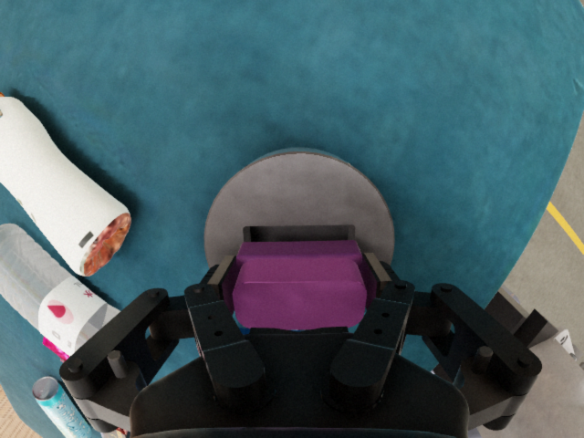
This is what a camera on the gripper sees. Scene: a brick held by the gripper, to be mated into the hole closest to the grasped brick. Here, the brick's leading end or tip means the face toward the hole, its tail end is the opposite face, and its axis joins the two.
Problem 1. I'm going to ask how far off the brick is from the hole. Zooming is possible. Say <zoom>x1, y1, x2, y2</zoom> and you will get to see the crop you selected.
<zoom>190, 160, 420, 390</zoom>
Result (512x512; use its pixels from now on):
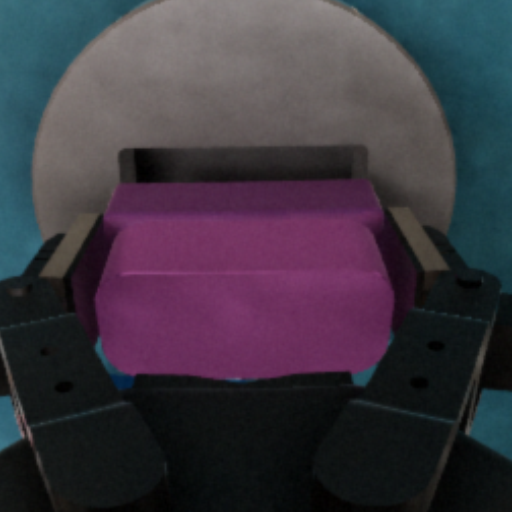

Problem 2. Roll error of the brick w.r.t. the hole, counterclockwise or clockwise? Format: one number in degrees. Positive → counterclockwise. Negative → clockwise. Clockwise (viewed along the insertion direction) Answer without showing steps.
0

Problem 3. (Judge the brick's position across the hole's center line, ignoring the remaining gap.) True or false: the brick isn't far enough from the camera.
False

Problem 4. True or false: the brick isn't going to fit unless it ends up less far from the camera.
True

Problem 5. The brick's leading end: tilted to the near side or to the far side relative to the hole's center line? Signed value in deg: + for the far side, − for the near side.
-3

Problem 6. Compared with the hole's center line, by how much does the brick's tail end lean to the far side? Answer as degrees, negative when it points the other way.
3
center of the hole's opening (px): (244, 204)
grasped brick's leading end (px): (243, 237)
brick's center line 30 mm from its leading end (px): (244, 305)
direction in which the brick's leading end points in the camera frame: [0.02, -0.36, 0.93]
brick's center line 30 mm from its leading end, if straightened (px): (244, 300)
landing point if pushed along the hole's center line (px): (243, 224)
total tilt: 3°
